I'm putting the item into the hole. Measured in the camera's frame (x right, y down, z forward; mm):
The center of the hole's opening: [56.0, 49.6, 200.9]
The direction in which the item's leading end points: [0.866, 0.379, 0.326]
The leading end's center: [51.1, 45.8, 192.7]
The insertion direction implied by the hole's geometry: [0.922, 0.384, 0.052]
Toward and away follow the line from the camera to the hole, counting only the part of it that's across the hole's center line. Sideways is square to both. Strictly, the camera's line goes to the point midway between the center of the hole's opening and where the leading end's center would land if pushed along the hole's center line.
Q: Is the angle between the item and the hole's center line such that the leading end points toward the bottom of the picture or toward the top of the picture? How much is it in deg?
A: Up, 1°
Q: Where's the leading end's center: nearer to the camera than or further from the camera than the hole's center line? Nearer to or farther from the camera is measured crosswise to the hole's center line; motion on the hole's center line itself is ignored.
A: Nearer
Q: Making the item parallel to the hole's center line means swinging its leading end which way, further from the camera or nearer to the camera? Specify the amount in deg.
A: Nearer, 16°
